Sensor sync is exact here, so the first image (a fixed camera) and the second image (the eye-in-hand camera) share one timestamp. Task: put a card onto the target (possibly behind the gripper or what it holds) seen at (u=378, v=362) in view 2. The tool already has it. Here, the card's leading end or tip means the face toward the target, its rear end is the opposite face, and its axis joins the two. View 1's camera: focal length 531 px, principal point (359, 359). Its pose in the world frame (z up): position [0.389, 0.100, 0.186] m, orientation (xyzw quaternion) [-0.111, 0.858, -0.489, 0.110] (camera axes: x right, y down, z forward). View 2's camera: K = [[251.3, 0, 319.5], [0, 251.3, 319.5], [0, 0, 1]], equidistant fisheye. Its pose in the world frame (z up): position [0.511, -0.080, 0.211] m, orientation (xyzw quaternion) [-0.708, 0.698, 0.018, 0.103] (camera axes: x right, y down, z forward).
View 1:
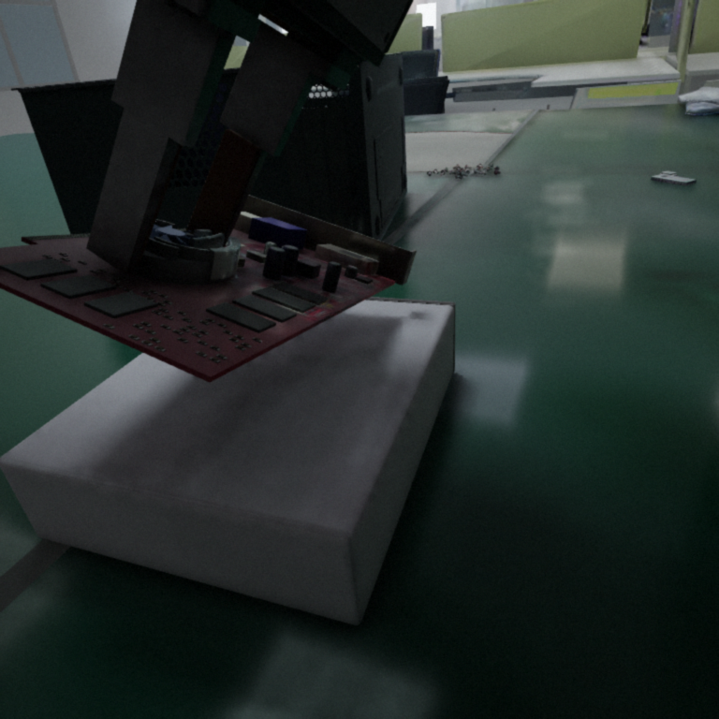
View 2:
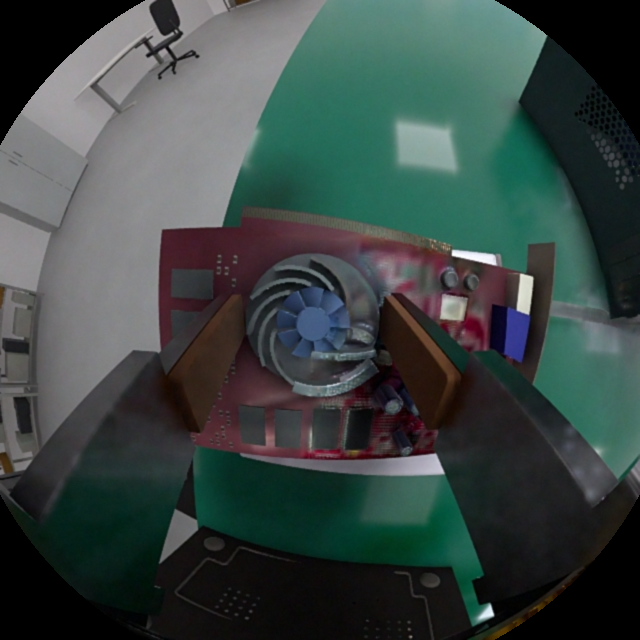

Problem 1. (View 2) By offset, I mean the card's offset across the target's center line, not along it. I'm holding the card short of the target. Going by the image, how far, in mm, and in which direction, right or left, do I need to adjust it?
6.9 mm, right
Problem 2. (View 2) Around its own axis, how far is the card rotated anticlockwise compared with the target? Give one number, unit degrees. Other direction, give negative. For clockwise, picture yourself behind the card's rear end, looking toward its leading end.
-1
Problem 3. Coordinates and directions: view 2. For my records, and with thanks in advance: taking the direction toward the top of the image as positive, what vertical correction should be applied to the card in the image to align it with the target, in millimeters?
-4.8 mm
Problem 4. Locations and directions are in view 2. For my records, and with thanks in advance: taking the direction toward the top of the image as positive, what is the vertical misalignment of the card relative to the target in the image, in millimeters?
+4.8 mm
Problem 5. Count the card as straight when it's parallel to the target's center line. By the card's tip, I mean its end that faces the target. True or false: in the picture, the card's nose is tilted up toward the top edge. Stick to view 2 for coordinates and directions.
True
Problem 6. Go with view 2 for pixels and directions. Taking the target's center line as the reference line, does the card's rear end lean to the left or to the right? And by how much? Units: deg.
12° right
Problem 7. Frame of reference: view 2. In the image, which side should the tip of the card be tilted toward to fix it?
Right
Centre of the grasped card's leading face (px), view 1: (230, 271)
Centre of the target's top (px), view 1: (267, 365)
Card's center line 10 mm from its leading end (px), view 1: (234, 248)
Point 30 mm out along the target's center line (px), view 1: (255, 306)
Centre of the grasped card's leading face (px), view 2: (368, 356)
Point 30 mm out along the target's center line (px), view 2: (382, 365)
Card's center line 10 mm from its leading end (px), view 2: (374, 365)
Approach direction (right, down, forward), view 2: [0.17, 0.12, 0.98]
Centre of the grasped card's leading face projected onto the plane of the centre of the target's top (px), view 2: (366, 354)
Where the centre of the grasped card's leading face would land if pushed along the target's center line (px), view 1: (251, 371)
